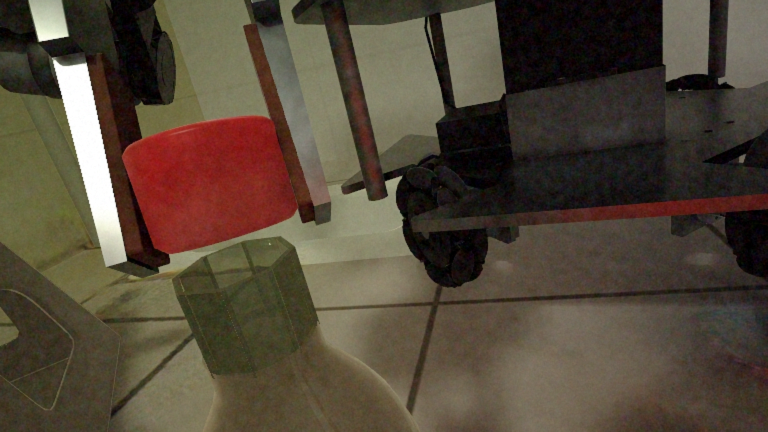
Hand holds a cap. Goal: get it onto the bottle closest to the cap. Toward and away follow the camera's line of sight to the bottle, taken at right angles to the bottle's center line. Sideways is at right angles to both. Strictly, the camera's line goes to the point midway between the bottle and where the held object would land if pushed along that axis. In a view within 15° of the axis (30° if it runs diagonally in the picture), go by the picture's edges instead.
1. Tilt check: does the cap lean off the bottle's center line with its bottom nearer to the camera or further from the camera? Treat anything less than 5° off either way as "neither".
Nearer
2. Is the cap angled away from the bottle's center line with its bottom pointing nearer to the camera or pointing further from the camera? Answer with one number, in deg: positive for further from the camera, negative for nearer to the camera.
-11
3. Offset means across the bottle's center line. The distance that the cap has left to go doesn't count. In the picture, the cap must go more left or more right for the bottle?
More left
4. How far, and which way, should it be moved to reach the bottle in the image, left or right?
2.1 mm left
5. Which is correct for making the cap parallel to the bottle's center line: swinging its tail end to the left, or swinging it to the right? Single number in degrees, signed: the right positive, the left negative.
-2
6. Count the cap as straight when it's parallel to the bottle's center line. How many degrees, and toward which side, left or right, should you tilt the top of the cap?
2 degrees, left
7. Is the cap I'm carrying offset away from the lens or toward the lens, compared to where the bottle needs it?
It's offset away from the lens.
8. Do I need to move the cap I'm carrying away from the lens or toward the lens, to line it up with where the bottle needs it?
I need to move it toward the lens.
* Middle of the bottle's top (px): [234, 262]
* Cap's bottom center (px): [233, 232]
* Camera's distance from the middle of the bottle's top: 9.4 cm
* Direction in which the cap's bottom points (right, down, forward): [0.26, 0.96, 0.13]
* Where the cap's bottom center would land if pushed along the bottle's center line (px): [239, 249]
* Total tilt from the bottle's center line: 12°
